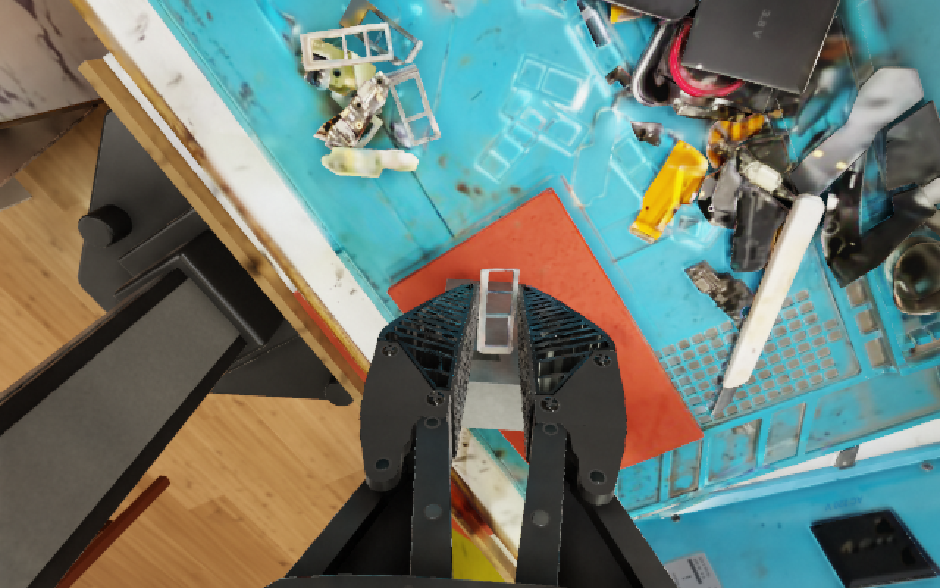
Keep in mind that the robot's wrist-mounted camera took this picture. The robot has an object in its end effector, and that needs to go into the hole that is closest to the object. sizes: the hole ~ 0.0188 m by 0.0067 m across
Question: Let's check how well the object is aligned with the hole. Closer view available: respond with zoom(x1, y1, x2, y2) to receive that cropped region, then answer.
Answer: zoom(420, 200, 590, 370)
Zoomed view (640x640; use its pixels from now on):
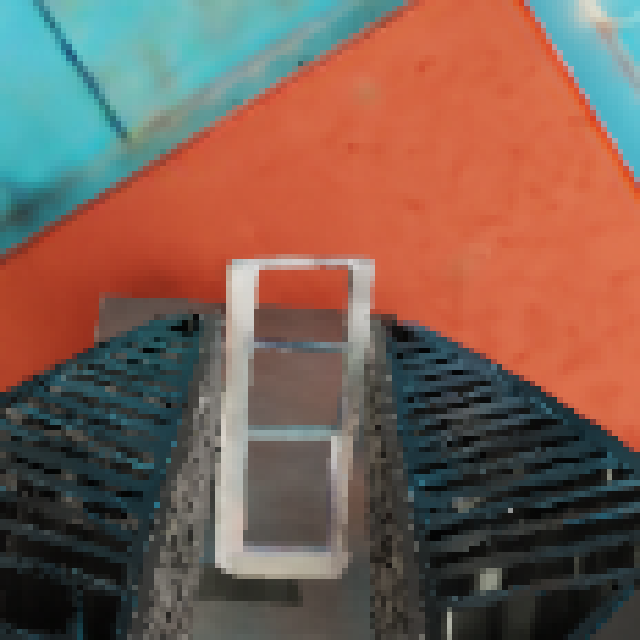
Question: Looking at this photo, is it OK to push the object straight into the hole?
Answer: Not yet. Tilt the object's tail end 4 degrees to the near side, pivoting on its leading end. Twist it 3 degrees clockwise, as seen from its tail end. Shift the object 6.8 mm left. Then guide it straight in.
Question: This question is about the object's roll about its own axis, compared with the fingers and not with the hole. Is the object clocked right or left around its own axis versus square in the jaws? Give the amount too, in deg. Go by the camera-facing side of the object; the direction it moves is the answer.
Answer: 5 degrees right
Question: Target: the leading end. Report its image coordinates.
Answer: [278, 573]
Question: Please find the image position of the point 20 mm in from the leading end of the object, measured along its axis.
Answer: [291, 406]
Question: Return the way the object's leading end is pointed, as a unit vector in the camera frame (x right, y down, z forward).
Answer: [-0.04, 0.91, 0.41]
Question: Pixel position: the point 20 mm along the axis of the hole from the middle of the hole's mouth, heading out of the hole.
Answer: [227, 423]
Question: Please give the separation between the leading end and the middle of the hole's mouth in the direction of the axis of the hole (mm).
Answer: 2.3
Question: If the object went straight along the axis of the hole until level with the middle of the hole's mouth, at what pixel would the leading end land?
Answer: [277, 591]
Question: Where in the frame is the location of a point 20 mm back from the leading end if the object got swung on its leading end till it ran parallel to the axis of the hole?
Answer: [293, 413]
